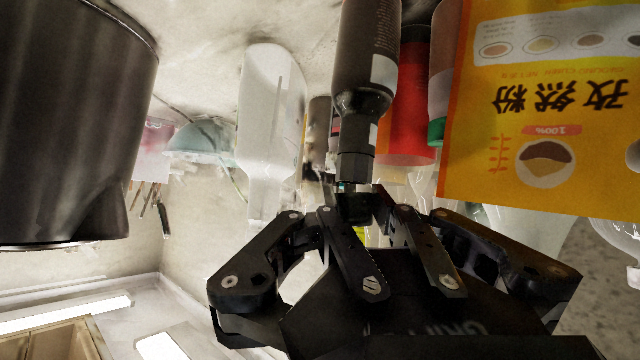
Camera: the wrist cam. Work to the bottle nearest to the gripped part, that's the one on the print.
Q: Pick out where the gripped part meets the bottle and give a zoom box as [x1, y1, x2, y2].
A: [290, 150, 390, 250]
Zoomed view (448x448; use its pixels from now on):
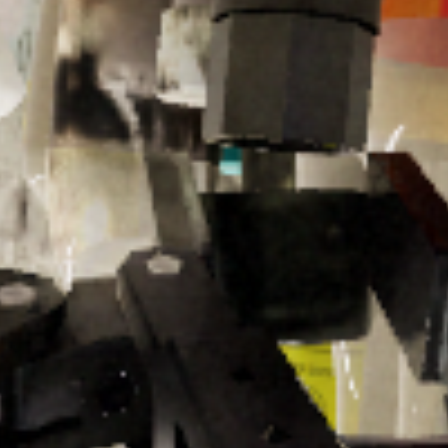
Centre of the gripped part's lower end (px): [268, 194]
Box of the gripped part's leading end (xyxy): [172, 188, 366, 199]
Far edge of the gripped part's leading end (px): [268, 198]
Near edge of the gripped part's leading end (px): [268, 189]
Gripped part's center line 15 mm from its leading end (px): [272, 282]
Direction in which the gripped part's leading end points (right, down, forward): [-0.02, -0.99, 0.11]
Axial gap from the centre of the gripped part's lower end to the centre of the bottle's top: 8.7 mm
